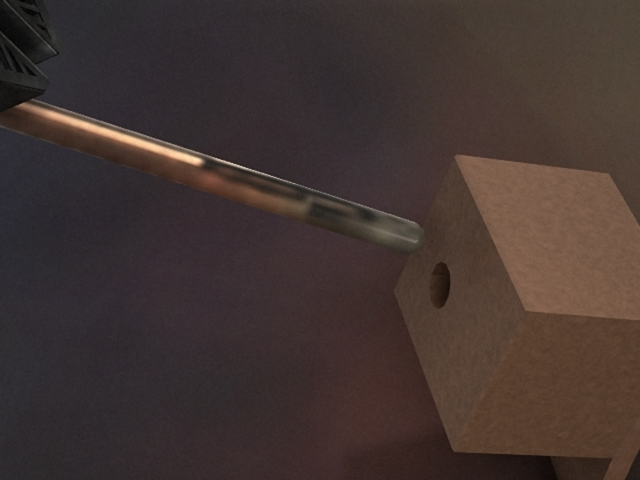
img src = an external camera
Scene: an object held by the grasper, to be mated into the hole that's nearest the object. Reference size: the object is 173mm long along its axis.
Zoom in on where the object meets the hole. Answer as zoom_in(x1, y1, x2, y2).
zoom_in(250, 130, 510, 390)
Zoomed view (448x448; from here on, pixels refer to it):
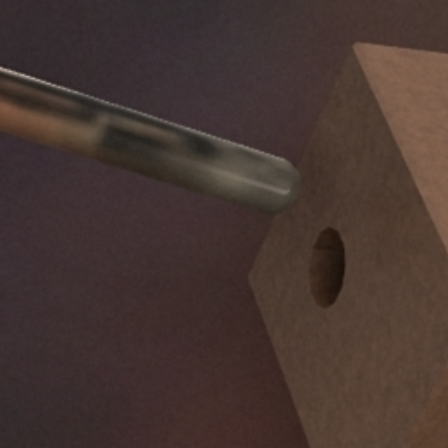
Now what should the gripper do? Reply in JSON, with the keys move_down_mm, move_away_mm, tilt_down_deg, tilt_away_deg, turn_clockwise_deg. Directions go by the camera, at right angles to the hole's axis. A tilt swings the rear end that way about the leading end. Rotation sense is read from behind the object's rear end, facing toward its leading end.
{"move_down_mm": 9.5, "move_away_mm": 6.6, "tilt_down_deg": 12, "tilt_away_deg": -6, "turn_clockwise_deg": 0}
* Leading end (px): (291, 192)
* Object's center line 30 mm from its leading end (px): (77, 123)
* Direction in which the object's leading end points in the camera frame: [0.93, 0.29, 0.25]
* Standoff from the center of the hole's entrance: 9.3 mm
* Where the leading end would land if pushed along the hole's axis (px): (355, 198)
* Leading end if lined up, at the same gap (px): (264, 262)
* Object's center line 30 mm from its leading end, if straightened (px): (75, 170)
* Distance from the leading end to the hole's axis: 11.6 mm
